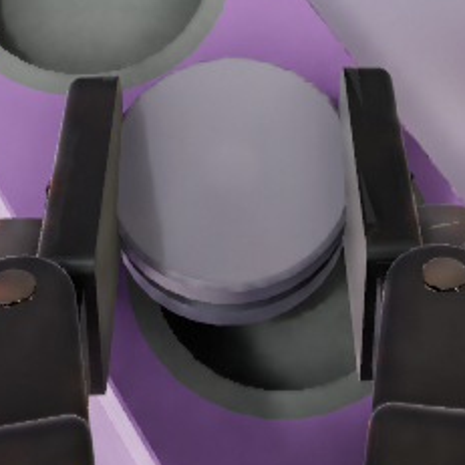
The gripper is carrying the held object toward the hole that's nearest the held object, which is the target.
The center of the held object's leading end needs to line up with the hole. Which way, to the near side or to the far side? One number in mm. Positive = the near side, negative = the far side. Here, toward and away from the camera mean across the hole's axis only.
5.6
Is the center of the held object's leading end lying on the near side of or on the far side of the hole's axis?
far side
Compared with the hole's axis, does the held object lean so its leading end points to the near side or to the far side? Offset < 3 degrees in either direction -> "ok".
ok
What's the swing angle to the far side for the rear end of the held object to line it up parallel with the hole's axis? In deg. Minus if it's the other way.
0
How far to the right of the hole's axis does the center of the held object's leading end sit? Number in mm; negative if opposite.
-7.9
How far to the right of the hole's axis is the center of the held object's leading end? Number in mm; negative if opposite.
-7.9
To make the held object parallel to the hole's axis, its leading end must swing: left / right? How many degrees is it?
1 degree left
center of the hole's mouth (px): (285, 256)
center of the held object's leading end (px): (232, 212)
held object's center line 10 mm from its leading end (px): (231, 183)
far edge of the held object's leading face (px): (239, 107)
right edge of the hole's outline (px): (415, 261)
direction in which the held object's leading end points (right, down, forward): [-0.07, 0.58, 0.81]
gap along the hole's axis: 2.0 mm
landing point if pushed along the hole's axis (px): (232, 217)
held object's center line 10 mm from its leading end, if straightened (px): (232, 183)
